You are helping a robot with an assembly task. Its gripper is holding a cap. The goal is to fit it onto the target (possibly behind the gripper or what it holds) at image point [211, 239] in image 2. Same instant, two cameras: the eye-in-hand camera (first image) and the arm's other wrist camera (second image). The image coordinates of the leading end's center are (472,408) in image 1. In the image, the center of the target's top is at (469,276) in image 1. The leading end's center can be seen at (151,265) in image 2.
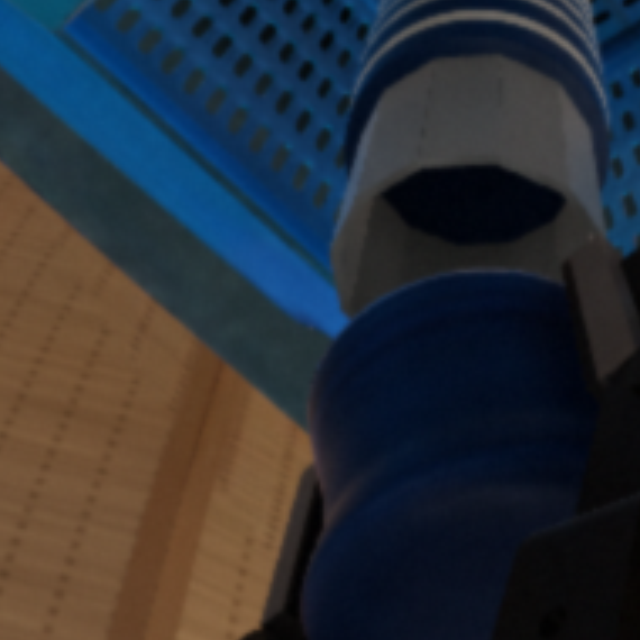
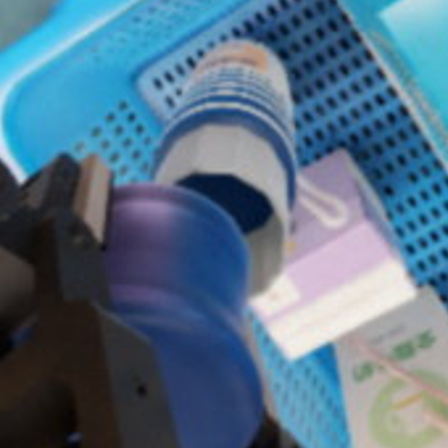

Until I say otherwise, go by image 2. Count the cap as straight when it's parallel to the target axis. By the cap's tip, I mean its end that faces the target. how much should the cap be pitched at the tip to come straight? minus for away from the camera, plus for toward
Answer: -9°
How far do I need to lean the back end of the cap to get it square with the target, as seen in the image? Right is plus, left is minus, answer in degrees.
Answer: -6°
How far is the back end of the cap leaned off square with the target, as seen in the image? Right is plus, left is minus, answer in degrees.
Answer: 6°
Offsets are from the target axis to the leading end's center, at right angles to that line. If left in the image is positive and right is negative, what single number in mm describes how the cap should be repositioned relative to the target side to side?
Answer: -12.7 mm
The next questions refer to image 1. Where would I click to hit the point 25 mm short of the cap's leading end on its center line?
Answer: (502,539)
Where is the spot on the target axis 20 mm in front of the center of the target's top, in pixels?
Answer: (464,370)
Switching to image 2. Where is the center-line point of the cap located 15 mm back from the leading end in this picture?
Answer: (142,314)
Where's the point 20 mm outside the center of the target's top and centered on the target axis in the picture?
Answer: (203,284)
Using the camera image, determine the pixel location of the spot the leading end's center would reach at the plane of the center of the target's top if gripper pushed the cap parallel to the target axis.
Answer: (162,236)
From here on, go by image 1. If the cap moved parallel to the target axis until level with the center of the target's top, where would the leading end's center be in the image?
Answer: (475,344)
